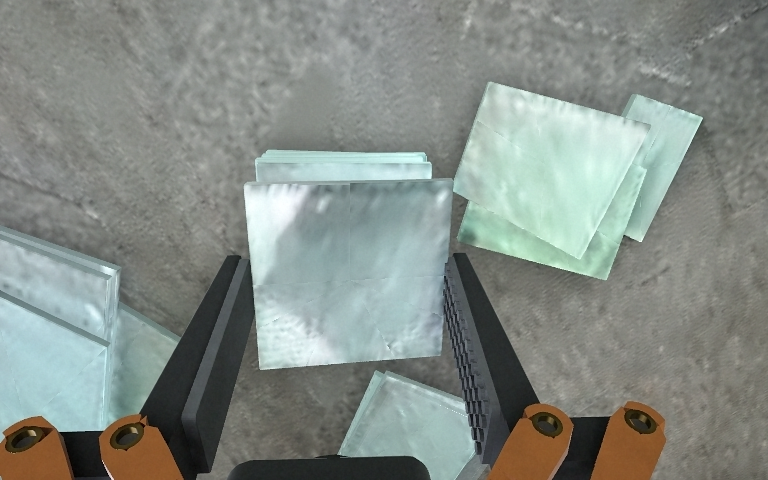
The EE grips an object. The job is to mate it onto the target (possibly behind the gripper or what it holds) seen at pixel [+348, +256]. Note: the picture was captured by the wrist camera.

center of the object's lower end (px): (350, 277)
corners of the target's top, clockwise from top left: (255, 162), (436, 162), (428, 338), (268, 341)
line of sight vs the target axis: 21°
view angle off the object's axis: 27°
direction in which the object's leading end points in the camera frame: [-0.04, -0.38, 0.92]
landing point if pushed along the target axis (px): (350, 257)

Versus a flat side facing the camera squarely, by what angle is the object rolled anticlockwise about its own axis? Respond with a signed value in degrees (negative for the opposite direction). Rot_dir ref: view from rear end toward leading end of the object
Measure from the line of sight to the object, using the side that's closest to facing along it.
3

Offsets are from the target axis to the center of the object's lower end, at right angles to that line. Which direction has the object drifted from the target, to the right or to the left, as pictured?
It has drifted to the right.

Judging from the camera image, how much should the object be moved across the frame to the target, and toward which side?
0.8 mm toward the left

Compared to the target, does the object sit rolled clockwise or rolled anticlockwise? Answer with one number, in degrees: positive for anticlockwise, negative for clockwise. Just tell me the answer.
0

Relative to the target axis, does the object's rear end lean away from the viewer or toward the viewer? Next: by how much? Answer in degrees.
3° away

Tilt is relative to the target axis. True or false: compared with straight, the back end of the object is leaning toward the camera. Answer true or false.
false
